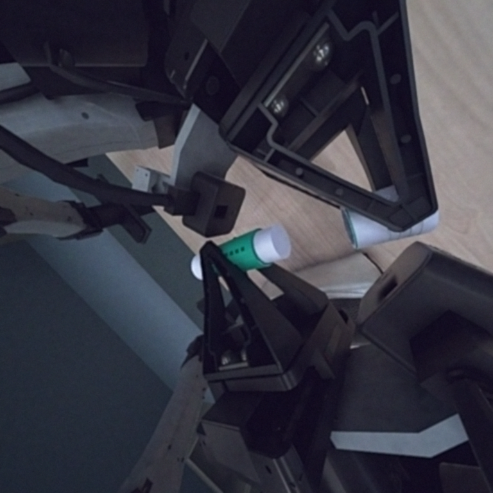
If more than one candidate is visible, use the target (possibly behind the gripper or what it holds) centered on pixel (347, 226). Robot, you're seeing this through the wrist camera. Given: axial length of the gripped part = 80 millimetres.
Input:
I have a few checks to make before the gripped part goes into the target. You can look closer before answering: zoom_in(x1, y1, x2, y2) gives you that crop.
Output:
zoom_in(140, 90, 380, 330)
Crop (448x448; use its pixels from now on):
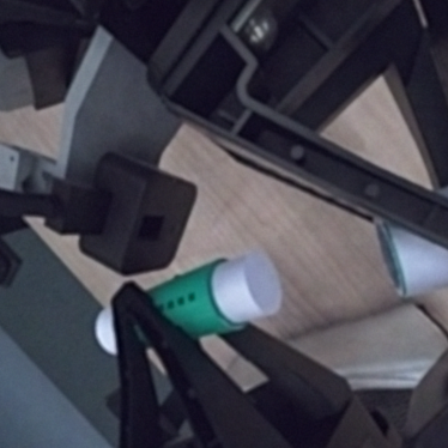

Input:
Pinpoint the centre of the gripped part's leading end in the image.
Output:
(264, 281)

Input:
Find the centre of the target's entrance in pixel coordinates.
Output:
(387, 255)

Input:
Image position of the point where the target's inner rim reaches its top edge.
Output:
(375, 218)

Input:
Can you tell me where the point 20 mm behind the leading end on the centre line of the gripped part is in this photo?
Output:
(214, 298)

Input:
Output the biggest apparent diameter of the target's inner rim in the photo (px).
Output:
77

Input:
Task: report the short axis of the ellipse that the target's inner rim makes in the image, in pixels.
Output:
10

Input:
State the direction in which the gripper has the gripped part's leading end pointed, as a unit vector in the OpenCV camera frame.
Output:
[0.72, -0.26, -0.65]

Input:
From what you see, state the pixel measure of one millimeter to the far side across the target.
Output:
0.5

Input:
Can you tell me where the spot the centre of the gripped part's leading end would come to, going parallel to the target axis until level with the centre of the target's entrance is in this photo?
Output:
(389, 244)

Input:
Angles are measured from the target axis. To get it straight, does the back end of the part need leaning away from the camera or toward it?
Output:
Toward the camera

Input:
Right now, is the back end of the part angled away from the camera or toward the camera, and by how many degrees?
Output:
Away from the camera, 15 degrees

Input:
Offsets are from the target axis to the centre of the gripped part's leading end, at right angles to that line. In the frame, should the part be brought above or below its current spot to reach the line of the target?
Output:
Below

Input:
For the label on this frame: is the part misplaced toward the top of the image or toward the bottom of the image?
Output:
Top

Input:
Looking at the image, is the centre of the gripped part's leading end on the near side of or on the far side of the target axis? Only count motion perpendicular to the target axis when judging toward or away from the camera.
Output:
Near side

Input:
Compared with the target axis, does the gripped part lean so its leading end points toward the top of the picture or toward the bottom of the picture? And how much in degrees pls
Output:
1 deg up

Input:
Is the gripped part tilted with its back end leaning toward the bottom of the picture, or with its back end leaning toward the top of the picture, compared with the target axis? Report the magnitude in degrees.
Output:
1 deg down
